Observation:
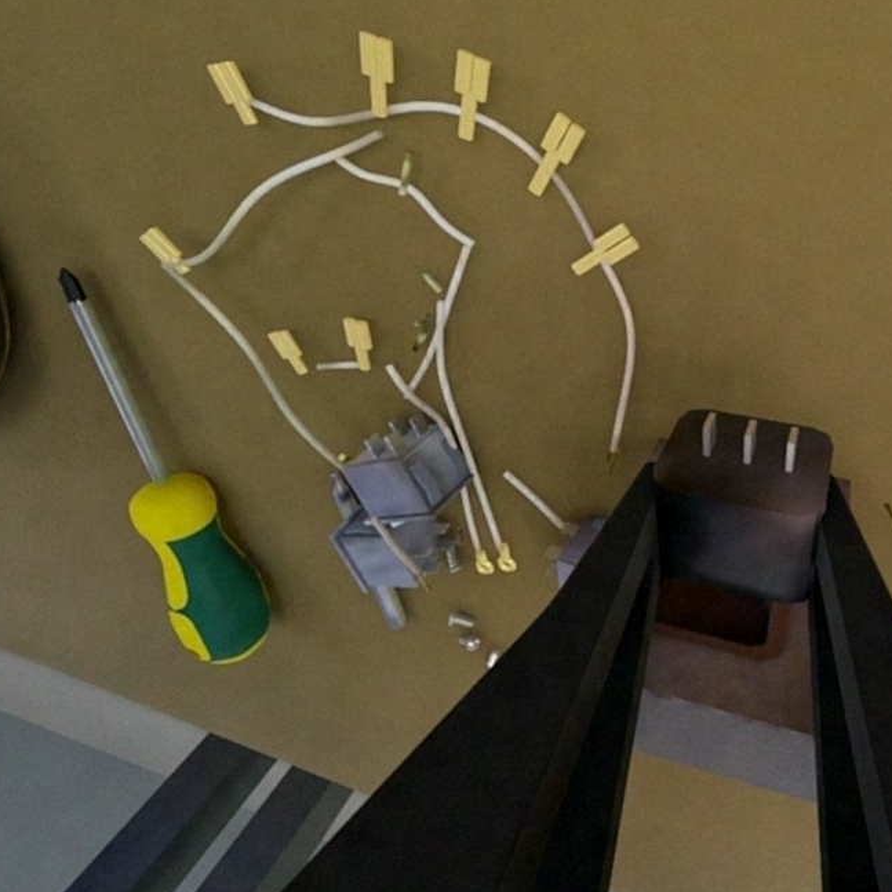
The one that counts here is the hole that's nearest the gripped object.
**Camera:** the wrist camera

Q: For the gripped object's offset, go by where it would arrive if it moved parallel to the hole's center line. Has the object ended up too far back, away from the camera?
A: No

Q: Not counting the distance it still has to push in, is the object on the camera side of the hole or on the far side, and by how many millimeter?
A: On the camera side, 14.7 mm.

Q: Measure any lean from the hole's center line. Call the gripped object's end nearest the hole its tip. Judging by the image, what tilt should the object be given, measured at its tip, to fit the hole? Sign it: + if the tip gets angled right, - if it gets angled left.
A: -5.5°

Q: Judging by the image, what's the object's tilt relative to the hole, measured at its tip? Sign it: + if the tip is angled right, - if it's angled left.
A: 5.5°

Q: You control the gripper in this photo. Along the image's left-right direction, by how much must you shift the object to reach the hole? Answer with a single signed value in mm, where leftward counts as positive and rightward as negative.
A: +4.7 mm

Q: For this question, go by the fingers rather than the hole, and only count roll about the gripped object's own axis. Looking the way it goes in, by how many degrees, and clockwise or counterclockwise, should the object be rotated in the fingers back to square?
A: It should be rotated 10.5° counterclockwise back to square.

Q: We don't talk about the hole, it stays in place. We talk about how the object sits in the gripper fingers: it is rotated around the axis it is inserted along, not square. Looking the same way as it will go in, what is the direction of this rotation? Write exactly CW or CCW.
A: CW

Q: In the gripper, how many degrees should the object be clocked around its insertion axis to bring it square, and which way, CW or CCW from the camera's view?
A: 10.5° CCW

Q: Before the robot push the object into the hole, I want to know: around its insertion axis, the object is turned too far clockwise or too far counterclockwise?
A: Too far clockwise

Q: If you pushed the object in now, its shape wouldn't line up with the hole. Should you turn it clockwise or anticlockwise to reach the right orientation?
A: Turn it anticlockwise.

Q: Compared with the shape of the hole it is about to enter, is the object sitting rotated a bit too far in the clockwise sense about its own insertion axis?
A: Yes
